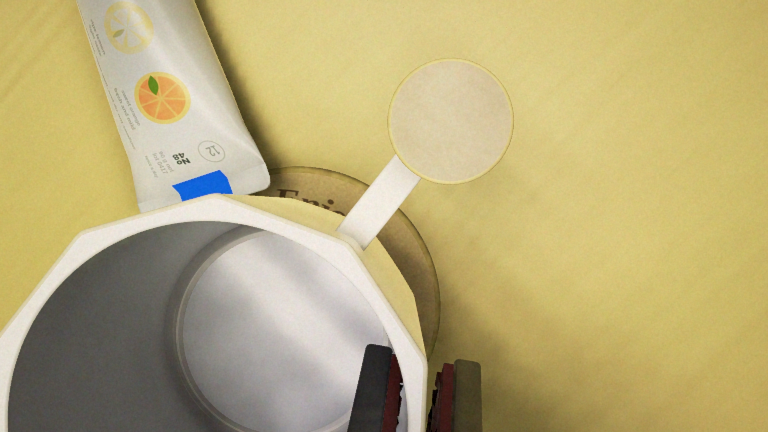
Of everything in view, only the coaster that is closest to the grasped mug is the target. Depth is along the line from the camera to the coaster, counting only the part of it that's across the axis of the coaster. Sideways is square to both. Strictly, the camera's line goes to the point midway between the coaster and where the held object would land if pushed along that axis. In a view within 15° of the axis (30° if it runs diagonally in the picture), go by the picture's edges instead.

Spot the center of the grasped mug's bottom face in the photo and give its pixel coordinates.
(285, 331)
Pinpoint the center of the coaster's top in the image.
(299, 307)
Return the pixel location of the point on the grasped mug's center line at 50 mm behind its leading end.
(257, 363)
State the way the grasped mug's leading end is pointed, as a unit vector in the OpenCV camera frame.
[0.02, -0.02, 1.00]
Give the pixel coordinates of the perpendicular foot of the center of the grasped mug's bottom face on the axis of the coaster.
(284, 332)
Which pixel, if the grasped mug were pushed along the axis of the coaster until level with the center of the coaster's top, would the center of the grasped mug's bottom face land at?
(300, 306)
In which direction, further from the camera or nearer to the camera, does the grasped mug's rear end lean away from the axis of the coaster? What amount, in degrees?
nearer, 7.9°
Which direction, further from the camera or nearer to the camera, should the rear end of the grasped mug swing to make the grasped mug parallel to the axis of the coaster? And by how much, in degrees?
further, 7.9°
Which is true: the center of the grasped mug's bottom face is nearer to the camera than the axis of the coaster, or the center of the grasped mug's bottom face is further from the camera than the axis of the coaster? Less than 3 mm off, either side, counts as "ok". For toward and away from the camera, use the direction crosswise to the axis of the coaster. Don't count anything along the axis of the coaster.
ok
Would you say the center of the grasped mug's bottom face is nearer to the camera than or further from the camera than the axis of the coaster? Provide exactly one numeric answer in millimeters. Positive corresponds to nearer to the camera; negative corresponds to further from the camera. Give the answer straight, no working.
0.5
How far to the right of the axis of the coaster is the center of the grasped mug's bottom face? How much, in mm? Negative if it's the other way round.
0.0
